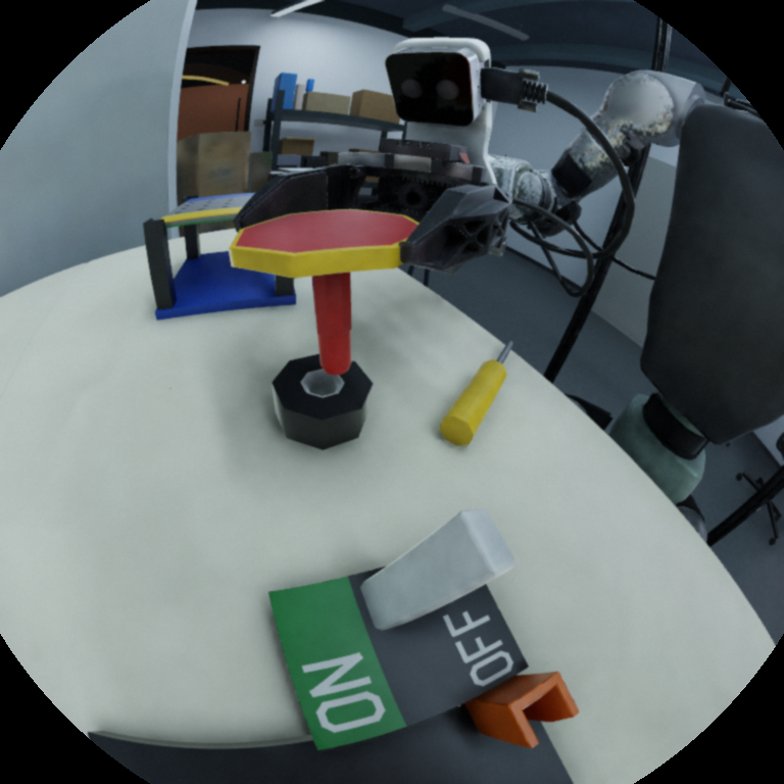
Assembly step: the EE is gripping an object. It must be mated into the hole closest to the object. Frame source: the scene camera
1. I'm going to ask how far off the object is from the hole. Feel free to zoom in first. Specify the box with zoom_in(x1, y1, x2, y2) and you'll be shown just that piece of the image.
zoom_in(230, 230, 460, 460)
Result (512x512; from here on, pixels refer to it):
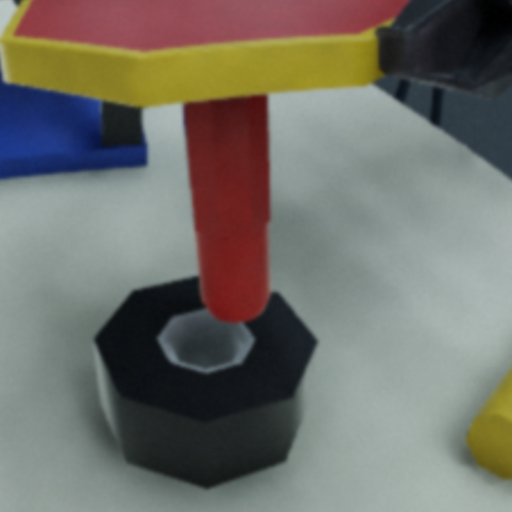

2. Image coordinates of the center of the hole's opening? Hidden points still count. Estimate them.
(205, 339)

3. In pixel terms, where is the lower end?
(236, 305)

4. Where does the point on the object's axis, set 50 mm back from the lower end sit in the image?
(222, 46)

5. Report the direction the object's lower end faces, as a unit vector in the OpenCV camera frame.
[-0.05, 0.74, 0.67]

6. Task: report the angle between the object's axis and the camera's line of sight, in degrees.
52°

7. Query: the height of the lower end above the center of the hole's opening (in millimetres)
14 mm

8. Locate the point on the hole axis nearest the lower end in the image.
(207, 284)

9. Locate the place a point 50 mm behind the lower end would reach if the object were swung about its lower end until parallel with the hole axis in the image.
(259, 46)

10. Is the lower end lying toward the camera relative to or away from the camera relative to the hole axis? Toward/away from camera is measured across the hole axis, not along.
toward

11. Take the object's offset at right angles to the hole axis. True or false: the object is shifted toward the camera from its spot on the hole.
True

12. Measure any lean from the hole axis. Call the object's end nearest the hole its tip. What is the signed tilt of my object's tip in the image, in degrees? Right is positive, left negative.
6°

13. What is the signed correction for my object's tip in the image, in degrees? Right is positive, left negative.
-6°

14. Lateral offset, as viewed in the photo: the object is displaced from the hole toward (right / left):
Right

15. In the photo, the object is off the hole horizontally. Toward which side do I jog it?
The left side

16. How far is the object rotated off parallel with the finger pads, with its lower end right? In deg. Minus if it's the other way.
2

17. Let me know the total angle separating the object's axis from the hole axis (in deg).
6°
